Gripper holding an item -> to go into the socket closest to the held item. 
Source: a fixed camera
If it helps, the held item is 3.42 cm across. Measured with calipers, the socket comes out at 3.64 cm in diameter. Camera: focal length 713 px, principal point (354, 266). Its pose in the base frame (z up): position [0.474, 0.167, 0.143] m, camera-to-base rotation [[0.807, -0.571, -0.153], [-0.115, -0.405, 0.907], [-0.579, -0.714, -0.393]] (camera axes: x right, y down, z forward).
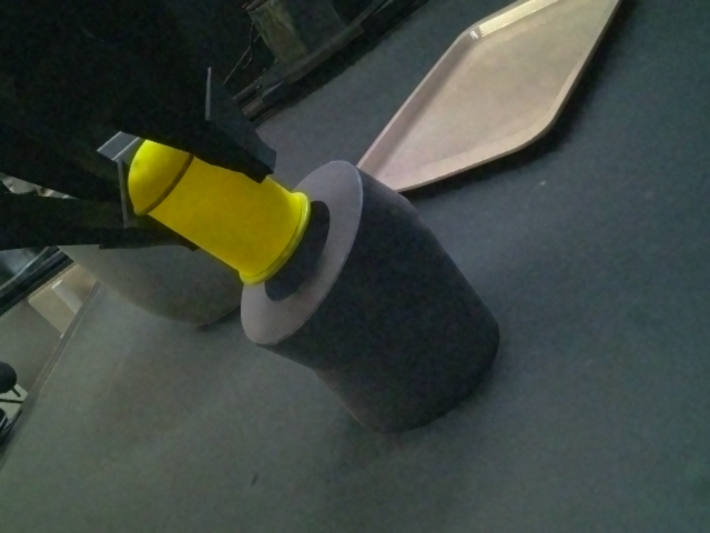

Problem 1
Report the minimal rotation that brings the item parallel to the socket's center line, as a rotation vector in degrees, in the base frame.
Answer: [2, -6, -1]
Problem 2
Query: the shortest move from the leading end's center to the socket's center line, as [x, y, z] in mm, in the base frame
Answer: [-1.1, 2.7, 0.2]
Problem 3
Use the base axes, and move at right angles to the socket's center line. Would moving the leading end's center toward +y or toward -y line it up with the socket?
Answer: +y
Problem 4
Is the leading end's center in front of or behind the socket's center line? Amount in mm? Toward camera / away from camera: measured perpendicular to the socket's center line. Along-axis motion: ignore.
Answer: In front, 2.9 mm
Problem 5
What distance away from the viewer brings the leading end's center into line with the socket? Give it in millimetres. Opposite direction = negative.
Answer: 2.9
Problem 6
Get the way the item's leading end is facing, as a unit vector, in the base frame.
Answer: [0.22, 0.16, -0.96]
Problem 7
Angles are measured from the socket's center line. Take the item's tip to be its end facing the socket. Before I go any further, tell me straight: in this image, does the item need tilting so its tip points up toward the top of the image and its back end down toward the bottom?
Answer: Yes
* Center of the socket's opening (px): (295, 250)
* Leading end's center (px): (276, 239)
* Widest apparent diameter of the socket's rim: 111 px
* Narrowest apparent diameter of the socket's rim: 46 px
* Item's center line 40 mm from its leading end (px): (170, 168)
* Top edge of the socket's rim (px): (321, 200)
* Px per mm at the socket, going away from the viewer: 1.3
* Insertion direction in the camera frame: [0.77, 0.41, 0.49]
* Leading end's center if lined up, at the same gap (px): (272, 238)
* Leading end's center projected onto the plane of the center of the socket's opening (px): (299, 251)
